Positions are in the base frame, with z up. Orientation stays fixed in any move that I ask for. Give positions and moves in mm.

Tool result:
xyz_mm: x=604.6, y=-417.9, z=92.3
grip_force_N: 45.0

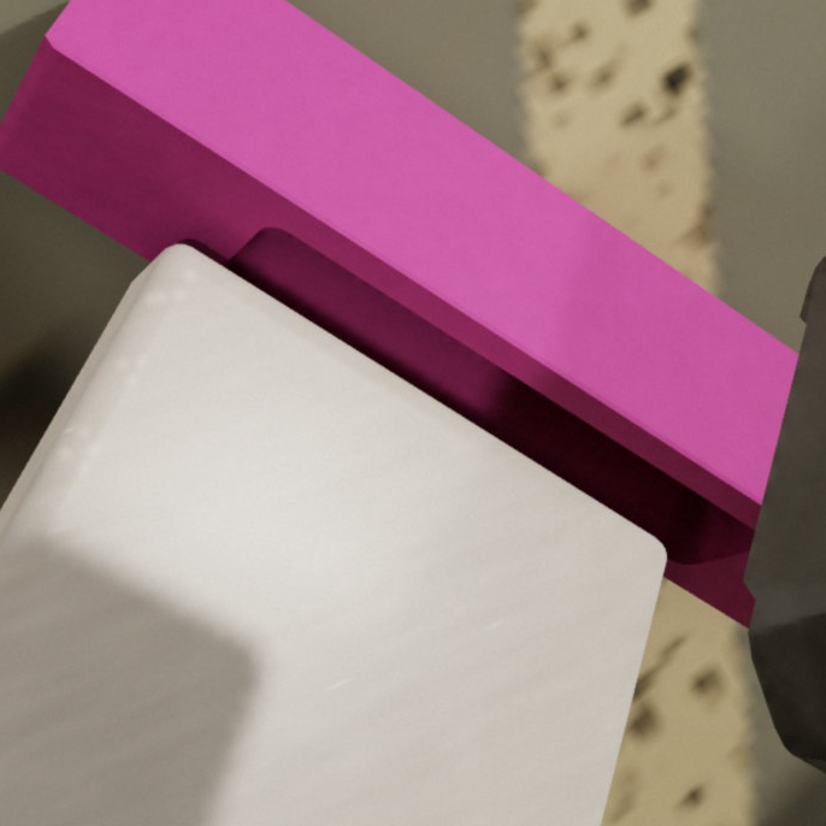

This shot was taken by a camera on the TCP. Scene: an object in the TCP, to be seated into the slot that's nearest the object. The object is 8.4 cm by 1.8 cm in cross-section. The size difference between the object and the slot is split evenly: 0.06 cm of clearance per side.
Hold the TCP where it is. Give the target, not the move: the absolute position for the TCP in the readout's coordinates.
x=604.6, y=-417.9, z=92.3
